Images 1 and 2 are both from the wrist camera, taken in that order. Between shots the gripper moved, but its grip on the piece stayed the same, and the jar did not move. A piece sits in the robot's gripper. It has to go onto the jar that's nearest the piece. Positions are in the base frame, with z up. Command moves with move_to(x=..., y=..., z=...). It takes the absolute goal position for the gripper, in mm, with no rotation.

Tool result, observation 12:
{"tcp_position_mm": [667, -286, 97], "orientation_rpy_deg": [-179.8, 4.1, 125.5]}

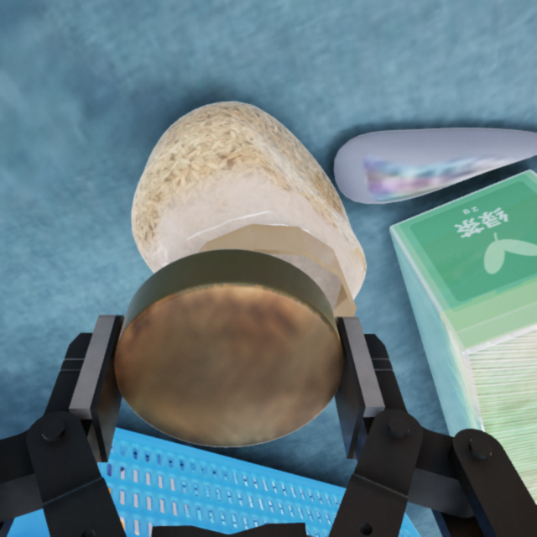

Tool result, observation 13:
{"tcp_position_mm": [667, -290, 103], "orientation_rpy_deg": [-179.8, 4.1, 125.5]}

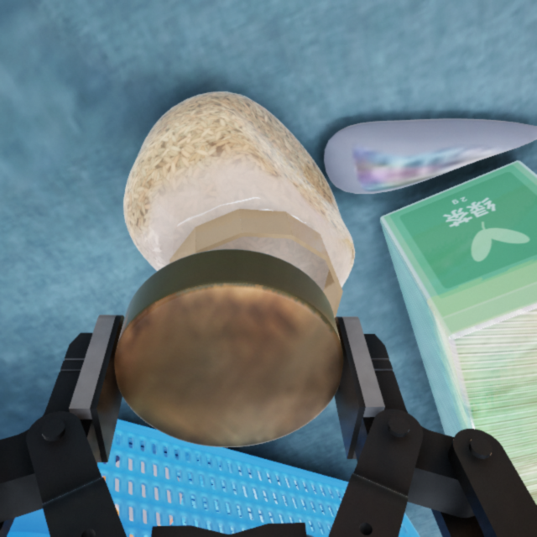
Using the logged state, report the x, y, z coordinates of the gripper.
[667, -290, 103]

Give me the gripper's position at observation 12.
[667, -286, 97]

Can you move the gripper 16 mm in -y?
move_to(x=667, y=-306, z=103)
